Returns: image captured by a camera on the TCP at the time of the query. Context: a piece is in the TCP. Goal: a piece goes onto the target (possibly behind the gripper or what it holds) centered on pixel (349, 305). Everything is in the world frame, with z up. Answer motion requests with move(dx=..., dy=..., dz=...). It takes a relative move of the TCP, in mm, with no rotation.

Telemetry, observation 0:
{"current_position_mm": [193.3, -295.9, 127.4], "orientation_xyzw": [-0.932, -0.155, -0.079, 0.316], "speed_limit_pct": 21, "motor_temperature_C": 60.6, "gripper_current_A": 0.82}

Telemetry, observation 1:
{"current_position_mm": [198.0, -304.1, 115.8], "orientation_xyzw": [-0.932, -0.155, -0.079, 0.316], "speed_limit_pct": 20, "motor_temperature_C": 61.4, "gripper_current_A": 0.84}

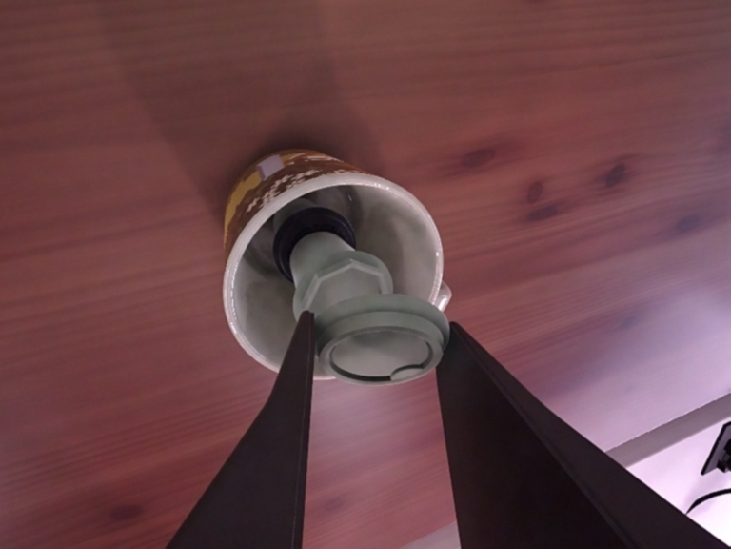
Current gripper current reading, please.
0.84 A
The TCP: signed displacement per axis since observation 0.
[4.7, -8.2, -11.6]
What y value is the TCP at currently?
-304.1 mm
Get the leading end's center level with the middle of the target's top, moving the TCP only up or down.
move(dx=0.0, dy=0.0, dz=-29.7)
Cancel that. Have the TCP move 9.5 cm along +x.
move(dx=95.0, dy=0.0, dz=0.0)
